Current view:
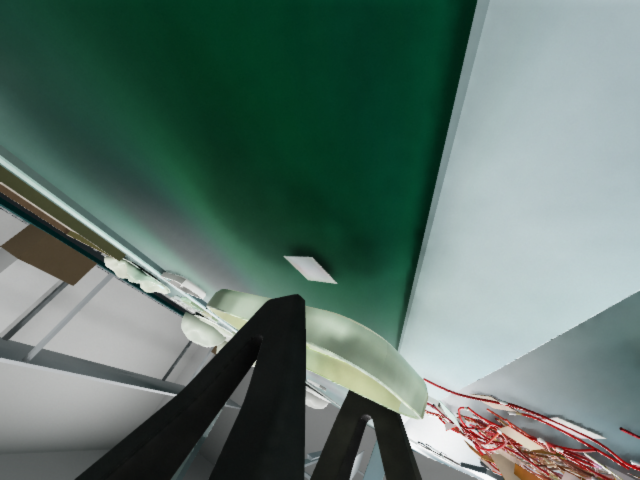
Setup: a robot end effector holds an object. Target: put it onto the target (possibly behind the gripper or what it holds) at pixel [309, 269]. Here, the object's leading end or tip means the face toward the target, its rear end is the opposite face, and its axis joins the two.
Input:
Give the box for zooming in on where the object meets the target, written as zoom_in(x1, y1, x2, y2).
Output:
zoom_in(210, 200, 490, 480)
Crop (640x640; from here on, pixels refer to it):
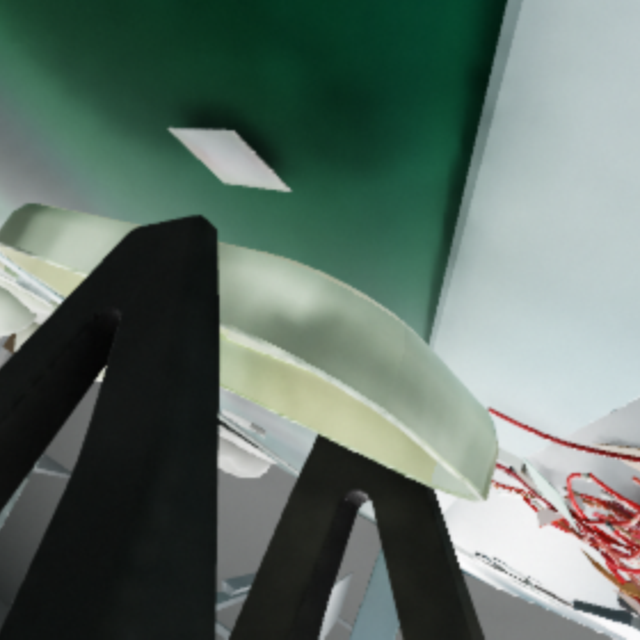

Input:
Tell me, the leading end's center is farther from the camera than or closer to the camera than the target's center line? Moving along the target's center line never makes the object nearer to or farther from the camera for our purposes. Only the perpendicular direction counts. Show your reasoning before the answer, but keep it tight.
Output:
Leading end at [217, 294], target at [228, 159]
Gap along the axis ≈ 29.9 mm
Pushed straight on, it lands at [284, 162]
Its miss has a component of 24.3 px closer to the camera
Scale that way ≈ 1.76 px/mm
Offset = 24.3 / 1.76 = 13.8 mm
Answer: Closer

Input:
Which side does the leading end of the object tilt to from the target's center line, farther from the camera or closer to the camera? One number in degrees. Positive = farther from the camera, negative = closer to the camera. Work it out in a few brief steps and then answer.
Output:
If it were straight, the object would be seen about 80° from end-on
It's seen about 79° from end-on
Its rear end leans 80 - 79 = 1° closer to the camera, so its leading end points farther from the camera
Answer: 1
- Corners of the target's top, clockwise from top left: [167, 128], [232, 129], [290, 191], [224, 184]
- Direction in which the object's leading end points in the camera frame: [0.45, -0.75, 0.48]
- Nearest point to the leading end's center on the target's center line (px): [161, 277]
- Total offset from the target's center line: 17.8 mm
